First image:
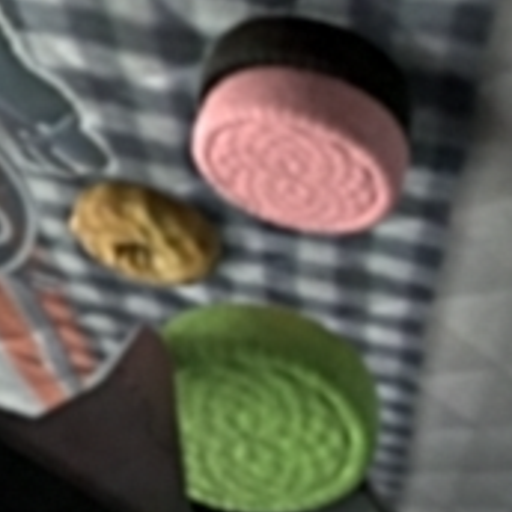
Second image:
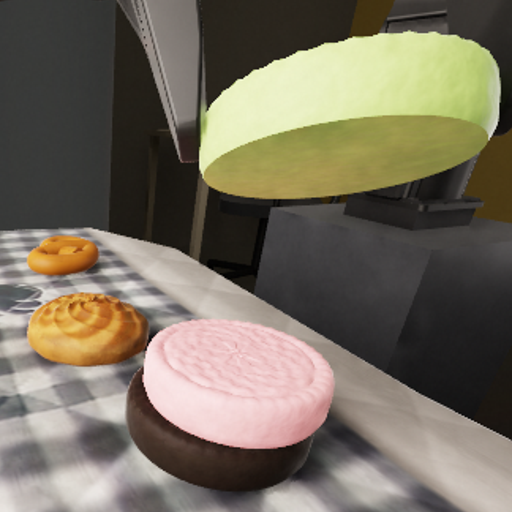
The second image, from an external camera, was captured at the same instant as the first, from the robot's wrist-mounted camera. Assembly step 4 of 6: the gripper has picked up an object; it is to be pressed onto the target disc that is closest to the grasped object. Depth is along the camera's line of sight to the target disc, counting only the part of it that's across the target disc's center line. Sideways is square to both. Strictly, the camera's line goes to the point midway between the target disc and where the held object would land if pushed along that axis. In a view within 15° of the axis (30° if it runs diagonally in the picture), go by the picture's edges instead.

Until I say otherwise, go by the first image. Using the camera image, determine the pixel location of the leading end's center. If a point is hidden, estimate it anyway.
[257, 391]
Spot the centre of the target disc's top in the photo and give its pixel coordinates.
[292, 178]
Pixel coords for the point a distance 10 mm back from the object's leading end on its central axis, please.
[247, 437]
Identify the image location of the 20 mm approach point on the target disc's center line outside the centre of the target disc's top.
[260, 272]
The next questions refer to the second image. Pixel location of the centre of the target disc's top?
[237, 352]
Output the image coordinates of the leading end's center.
[326, 168]
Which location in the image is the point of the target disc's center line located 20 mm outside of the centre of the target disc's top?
[254, 264]
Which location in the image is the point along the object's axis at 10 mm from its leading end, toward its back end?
[329, 106]
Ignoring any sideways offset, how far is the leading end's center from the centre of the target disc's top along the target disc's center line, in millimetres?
38.3 mm
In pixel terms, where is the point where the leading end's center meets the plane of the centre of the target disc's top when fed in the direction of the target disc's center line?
[277, 365]
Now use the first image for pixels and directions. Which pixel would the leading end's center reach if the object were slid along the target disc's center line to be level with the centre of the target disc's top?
[316, 204]
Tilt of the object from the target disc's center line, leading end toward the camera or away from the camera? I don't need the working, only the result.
Away
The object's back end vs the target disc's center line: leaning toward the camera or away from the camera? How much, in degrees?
23 deg toward
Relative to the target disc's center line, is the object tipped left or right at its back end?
Right
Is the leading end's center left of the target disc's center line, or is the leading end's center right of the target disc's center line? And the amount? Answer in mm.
5.8 mm right
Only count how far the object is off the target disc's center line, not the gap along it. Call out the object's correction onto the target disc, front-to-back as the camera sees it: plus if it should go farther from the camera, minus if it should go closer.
-6.3 mm
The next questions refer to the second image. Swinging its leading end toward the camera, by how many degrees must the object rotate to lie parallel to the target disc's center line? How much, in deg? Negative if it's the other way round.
-21
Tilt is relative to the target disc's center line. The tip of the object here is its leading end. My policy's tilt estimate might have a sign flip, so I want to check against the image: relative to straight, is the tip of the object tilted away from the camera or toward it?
The tip is tilted toward the camera.
